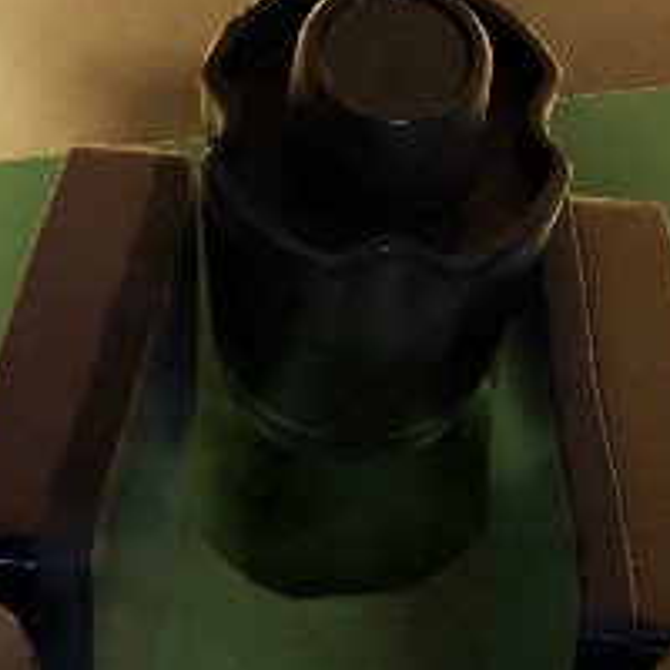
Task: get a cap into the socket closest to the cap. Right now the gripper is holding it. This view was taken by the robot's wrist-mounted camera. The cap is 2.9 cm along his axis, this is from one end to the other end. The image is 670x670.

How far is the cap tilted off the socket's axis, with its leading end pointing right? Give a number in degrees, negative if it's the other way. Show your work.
Leading end at (346, 345)
20 mm back along its center line: (378, 152)
If it were straight, that would be at (288, 148)
The difference has a component of 84.7 px right
At about 20.08 px/mm, that's 84.7 / 20.08 = 4.2 mm
Its back end leans asin(4.2 / 20) = 12° that way, so its leading end points left
Answer: -12
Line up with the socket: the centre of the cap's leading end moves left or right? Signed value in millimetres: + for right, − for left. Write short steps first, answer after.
Leading end at (346, 345), socket at (344, 451)
Gap along the axis ≈ 13.6 mm
Pushed straight in, it lands at (377, 451)
Its miss has a component of 31.9 px right
Scale that way ≈ 15.66 px/mm
Offset = 31.9 / 15.66 = 2.0 mm
Answer: -2.0
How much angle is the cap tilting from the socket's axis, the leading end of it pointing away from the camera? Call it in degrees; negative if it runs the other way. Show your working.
Leading end at (346, 345)
20 mm back along its center line: (378, 152)
If it were straight, that would be at (288, 148)
The difference has a component of 24.5 px towards the camera
At about 16.17 px/mm, that's 24.5 / 16.17 = 1.5 mm
Its back end leans asin(1.5 / 20) = 4° that way, so its leading end points away from the camera
Answer: 4
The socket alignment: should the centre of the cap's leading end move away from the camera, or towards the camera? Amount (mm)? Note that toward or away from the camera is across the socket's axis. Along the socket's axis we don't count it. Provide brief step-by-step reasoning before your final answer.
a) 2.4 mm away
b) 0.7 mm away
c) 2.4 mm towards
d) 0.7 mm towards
Leading end at (346, 345), socket at (344, 451)
Gap along the axis ≈ 13.6 mm
Pushed straight in, it lands at (377, 451)
Its miss has a component of 9.7 px towards the camera
Scale that way ≈ 13.91 px/mm
Offset = 9.7 / 13.91 = 0.7 mm
Answer: b
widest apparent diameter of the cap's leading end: 269 px
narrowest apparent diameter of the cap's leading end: 234 px
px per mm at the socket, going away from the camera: 13.9
